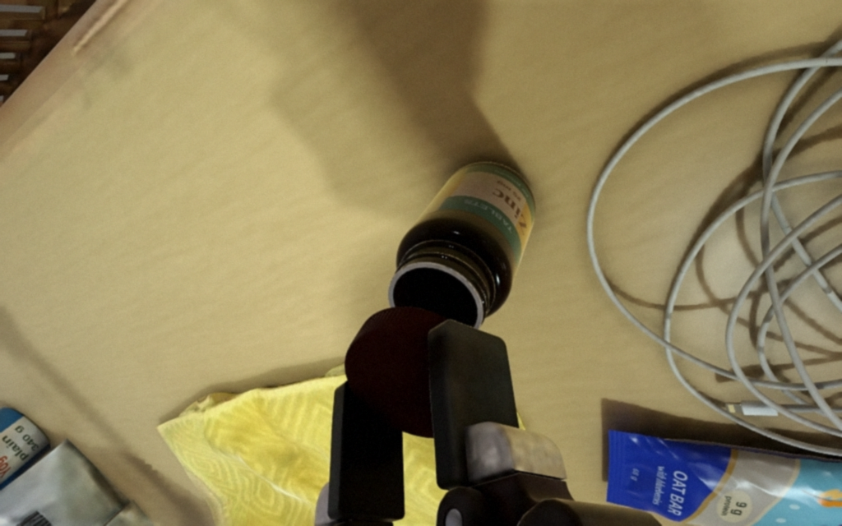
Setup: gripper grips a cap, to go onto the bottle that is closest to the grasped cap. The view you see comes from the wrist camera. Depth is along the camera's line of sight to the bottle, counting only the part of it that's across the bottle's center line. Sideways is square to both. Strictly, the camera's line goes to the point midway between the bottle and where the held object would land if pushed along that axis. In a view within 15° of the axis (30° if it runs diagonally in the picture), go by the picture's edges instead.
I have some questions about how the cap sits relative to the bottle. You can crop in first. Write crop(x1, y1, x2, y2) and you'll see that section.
crop(360, 180, 630, 450)
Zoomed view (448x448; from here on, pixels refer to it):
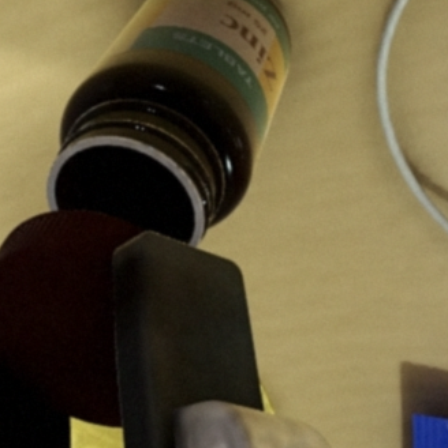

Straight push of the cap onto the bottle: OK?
No. Move the cap 5 mm left and 4 mm away from the camera. Then slide it straight on.

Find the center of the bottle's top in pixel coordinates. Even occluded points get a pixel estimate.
(122, 208)

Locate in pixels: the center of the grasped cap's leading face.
(102, 302)

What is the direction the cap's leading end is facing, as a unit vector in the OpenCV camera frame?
[0.35, -0.52, 0.78]

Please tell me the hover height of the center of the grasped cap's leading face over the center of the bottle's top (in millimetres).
30 mm

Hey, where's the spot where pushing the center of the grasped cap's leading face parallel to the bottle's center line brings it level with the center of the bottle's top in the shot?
(150, 206)

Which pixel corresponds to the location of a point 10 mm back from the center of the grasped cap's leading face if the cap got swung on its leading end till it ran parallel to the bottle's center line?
(81, 343)

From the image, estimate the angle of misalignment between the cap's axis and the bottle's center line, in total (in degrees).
1 degree
